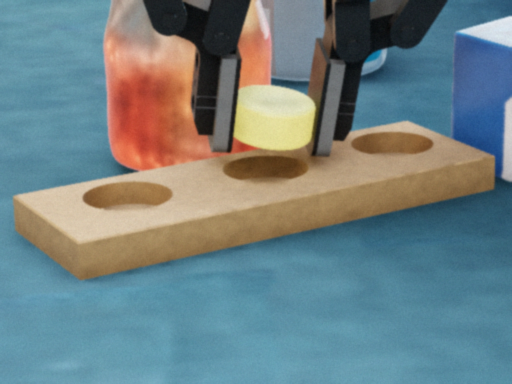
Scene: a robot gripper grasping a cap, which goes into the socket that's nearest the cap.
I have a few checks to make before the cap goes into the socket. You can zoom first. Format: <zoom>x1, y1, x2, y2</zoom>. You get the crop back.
<zoom>200, 60, 350, 210</zoom>
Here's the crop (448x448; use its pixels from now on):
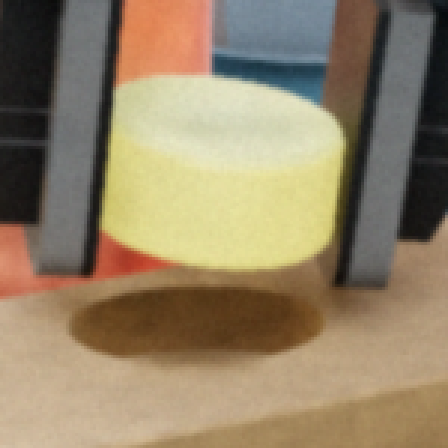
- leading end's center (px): (207, 224)
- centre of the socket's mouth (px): (196, 324)
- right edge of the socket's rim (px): (325, 321)
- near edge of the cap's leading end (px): (207, 271)
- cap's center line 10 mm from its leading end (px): (218, 145)
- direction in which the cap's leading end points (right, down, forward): [-0.13, 0.91, 0.40]
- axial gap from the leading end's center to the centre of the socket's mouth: 11 mm
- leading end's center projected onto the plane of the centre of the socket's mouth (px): (209, 314)

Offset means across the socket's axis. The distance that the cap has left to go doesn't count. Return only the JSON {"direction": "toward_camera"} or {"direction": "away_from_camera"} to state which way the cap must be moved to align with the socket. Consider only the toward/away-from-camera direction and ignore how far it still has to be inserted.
{"direction": "toward_camera"}

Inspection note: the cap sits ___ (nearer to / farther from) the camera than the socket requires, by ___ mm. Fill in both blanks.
Farther from, 4 mm

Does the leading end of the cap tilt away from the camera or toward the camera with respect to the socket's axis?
away

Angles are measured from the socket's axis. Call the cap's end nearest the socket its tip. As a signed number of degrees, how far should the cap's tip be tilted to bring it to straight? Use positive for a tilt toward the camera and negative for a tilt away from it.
+5°

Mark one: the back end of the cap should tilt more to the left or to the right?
left
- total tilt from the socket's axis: 10 degrees
